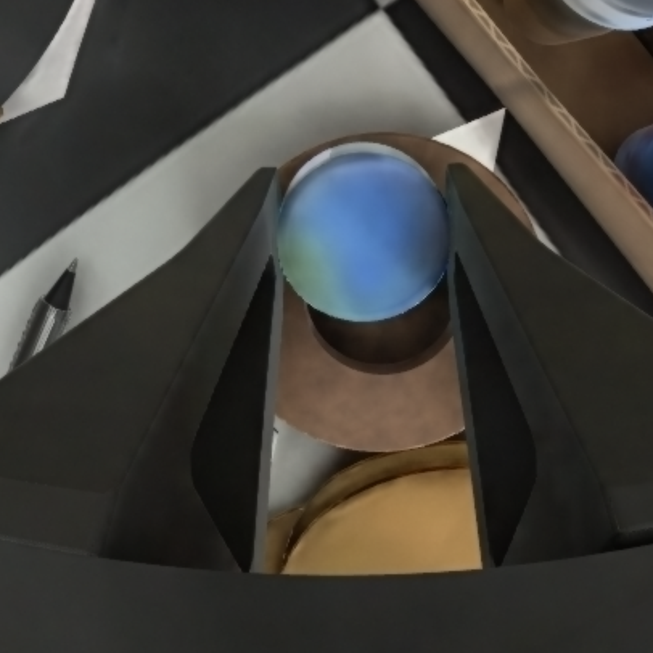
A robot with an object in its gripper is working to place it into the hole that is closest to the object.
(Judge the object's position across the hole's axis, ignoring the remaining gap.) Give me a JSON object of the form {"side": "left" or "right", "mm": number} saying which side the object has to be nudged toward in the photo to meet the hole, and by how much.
{"side": "right", "mm": 4}
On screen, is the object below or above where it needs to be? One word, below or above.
above
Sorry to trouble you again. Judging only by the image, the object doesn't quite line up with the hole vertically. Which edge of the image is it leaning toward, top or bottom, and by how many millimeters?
Top, 15 mm
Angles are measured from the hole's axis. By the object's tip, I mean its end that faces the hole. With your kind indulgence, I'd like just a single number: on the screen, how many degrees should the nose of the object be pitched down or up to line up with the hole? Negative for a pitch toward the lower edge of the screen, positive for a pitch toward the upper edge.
-9.5°
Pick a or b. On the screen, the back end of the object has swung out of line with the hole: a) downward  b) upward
a
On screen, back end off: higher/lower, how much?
Lower, 9.5°
